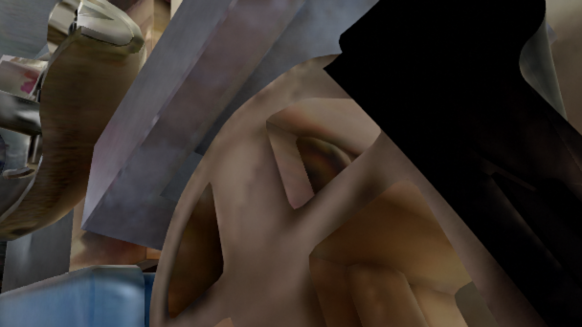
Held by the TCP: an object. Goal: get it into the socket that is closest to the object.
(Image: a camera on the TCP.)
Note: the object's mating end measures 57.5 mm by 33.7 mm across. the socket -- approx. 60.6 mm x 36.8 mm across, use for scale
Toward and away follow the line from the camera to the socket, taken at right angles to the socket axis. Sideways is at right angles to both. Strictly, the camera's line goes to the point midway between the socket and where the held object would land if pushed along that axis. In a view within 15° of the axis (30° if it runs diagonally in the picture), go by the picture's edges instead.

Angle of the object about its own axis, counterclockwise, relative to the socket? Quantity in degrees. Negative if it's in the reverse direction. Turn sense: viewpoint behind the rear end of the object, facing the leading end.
-1
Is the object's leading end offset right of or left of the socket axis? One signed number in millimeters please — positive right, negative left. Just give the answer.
-5
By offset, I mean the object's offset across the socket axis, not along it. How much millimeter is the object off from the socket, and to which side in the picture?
5 mm to the left
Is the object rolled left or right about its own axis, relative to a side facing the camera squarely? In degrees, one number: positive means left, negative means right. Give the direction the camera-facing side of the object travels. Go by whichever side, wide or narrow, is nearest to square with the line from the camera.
34
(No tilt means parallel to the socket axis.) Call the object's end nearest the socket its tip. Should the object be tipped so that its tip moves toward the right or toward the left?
Its tip should move toward the left.
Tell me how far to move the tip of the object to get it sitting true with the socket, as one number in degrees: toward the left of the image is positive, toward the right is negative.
2°
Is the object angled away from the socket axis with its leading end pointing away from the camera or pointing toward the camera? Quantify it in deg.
Toward, 6°
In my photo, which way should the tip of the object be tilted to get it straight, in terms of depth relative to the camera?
Away from the camera
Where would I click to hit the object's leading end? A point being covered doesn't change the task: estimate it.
(298, 151)
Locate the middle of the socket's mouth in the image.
(312, 127)
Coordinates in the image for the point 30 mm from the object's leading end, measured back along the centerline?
(348, 289)
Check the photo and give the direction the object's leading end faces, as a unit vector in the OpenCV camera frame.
[-0.23, -0.72, 0.65]
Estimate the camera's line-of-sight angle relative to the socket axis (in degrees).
39°
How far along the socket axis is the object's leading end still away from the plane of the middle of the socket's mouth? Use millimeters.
6 mm
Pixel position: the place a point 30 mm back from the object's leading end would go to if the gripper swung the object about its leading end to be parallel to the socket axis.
(351, 277)
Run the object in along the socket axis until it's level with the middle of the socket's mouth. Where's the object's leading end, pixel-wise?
(291, 135)
